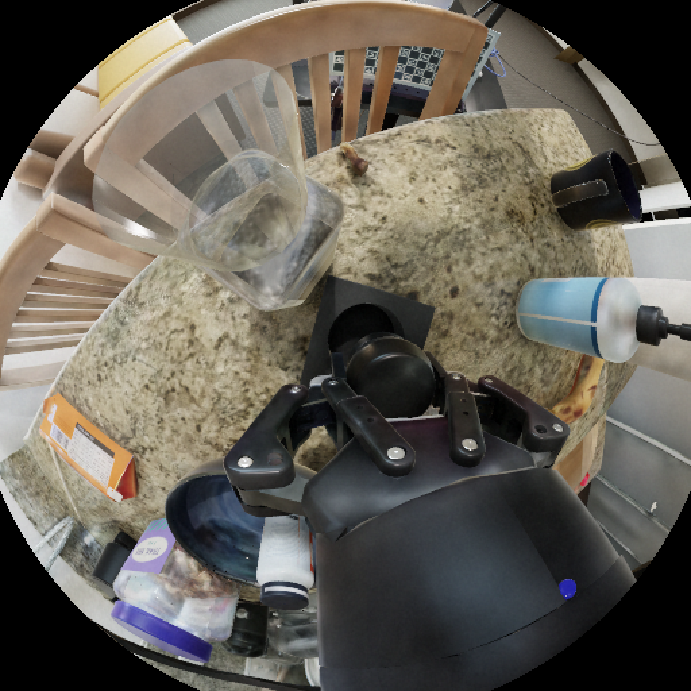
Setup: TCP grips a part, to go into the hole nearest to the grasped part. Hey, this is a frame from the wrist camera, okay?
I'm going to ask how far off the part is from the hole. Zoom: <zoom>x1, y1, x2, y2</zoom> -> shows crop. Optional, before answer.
<zoom>290, 260, 500, 470</zoom>
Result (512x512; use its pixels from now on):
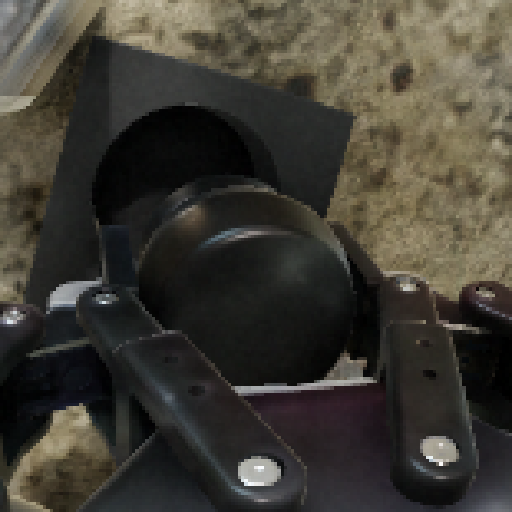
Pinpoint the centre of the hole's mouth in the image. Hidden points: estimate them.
(188, 201)
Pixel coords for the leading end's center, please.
(222, 255)
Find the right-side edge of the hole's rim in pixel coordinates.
(280, 199)
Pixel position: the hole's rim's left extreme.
(91, 202)
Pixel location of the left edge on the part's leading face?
(138, 256)
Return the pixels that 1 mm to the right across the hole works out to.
3.6
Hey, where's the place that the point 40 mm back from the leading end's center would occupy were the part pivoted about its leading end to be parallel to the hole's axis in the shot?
(261, 300)
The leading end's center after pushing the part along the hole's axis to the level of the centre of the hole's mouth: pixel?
(220, 253)
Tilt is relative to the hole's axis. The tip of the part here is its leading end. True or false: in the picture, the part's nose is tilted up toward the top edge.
True
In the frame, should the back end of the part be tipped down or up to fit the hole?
up
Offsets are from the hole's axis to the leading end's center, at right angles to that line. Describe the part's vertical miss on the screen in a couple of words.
Too far down
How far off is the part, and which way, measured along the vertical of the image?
15 mm toward the bottom
